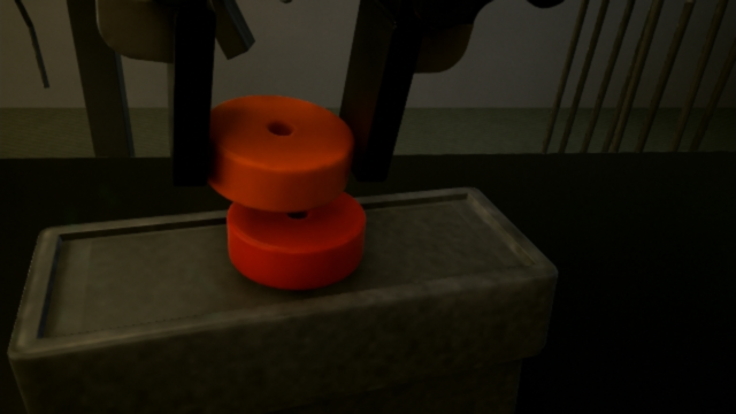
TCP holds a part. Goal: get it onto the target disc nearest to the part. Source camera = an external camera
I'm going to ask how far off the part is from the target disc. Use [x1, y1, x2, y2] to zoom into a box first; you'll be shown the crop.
[130, 30, 450, 350]
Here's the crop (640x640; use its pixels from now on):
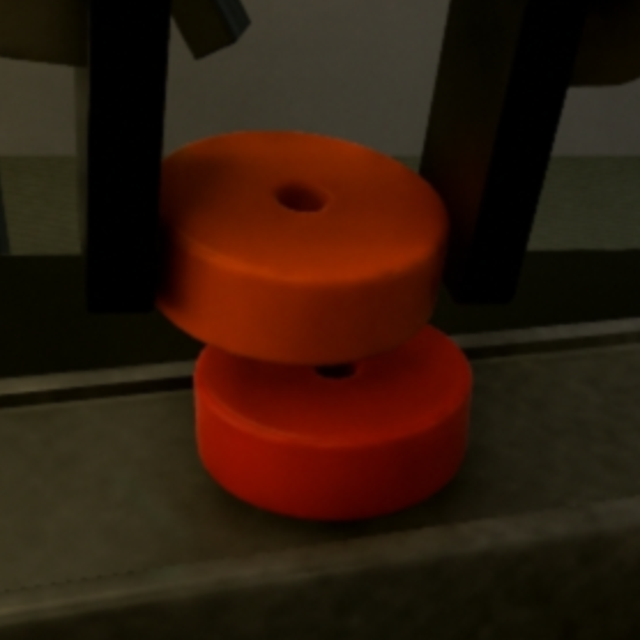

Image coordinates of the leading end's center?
[292, 282]

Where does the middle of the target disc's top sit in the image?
[335, 362]

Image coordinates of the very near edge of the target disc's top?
[337, 442]

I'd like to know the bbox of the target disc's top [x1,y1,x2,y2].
[194, 299, 472, 441]

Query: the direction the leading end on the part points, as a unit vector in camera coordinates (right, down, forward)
[-0.19, 0.80, 0.57]

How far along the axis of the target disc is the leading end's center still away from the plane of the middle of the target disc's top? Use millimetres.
11.0 mm

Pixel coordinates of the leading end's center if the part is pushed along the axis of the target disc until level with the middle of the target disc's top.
[293, 362]

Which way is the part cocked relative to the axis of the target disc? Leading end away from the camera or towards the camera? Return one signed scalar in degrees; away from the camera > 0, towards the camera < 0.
6.0

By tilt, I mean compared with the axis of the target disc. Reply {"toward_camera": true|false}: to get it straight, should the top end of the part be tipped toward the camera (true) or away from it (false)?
{"toward_camera": false}

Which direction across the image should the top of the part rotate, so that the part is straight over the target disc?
Left
